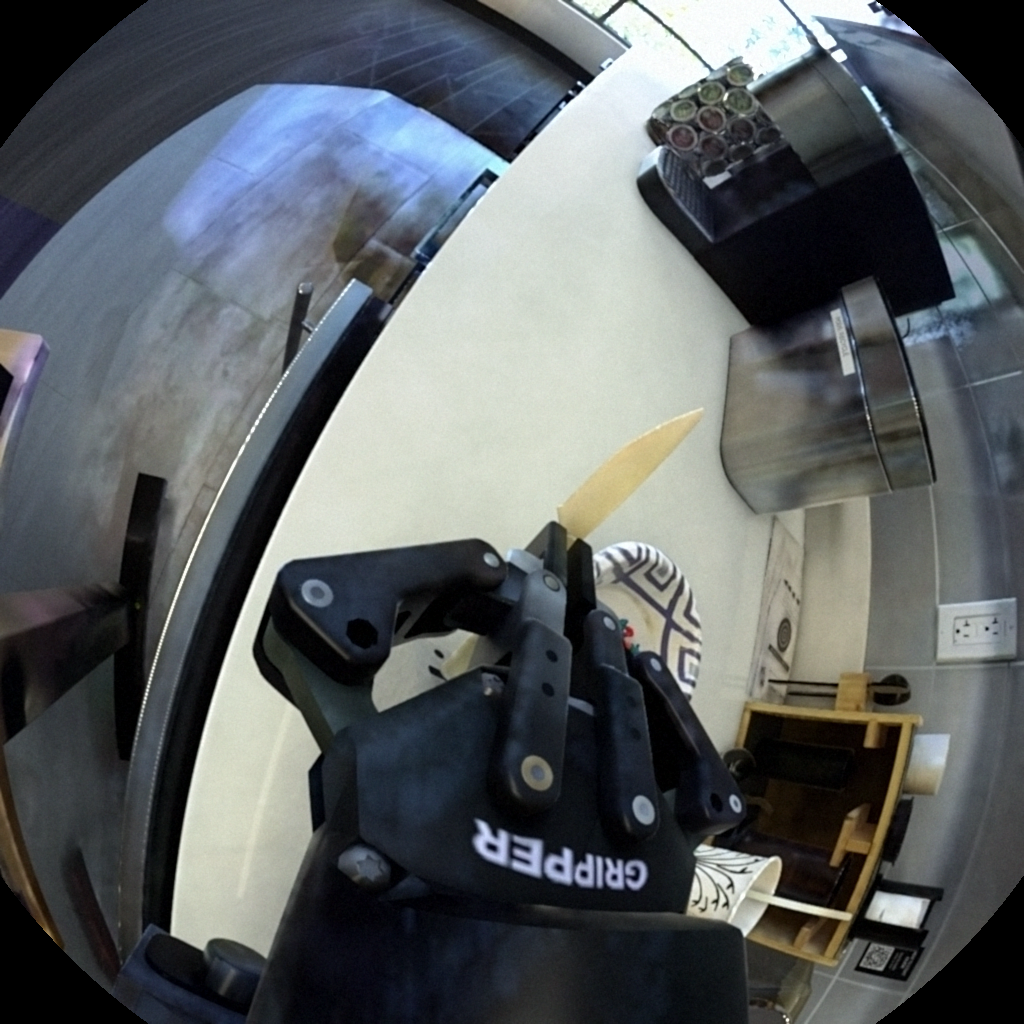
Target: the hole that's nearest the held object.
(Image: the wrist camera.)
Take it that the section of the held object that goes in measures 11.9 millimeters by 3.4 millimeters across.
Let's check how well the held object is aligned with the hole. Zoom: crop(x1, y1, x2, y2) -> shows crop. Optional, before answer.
crop(420, 630, 520, 730)
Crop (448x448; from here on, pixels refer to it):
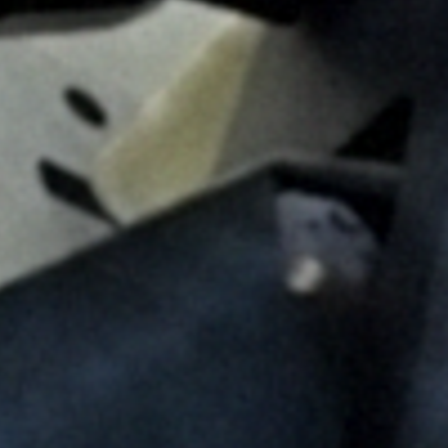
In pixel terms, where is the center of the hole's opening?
(97, 201)
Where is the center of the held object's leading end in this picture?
(127, 221)
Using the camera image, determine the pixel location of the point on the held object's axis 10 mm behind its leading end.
(184, 158)
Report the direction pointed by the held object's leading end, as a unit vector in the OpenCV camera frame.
[-0.61, 0.76, 0.22]
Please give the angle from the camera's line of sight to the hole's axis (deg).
59
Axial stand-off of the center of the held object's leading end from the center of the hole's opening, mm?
3 mm
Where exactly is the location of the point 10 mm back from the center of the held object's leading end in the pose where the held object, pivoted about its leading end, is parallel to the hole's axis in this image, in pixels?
(189, 156)
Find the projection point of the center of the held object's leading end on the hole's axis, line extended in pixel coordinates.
(113, 183)
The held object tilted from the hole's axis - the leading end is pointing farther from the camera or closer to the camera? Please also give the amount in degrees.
5° farther
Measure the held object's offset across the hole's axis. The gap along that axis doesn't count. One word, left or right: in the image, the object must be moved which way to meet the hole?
left
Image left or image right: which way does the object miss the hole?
Image right
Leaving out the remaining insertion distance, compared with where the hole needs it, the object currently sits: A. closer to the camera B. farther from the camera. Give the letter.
A
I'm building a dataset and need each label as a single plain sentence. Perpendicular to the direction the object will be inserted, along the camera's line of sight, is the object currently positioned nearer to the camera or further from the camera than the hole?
It is positioned nearer to the camera.
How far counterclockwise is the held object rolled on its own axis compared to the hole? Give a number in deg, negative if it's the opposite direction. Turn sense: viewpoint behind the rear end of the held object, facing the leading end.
-19
